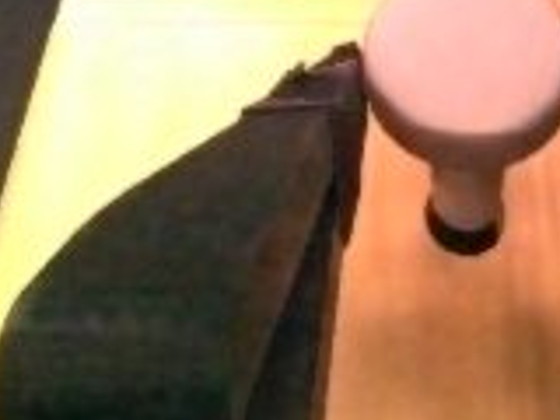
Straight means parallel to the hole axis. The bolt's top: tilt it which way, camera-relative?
Toward the camera.

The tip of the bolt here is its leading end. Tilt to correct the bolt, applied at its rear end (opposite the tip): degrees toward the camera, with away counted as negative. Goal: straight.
2°

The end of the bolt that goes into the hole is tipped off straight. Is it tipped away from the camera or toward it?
toward

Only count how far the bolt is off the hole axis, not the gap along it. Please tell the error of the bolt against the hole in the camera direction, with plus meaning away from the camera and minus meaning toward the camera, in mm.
+2.3 mm

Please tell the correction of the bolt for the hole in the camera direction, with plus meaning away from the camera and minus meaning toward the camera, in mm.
-2.3 mm

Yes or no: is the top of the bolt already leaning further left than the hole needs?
yes

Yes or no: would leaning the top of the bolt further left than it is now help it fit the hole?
no
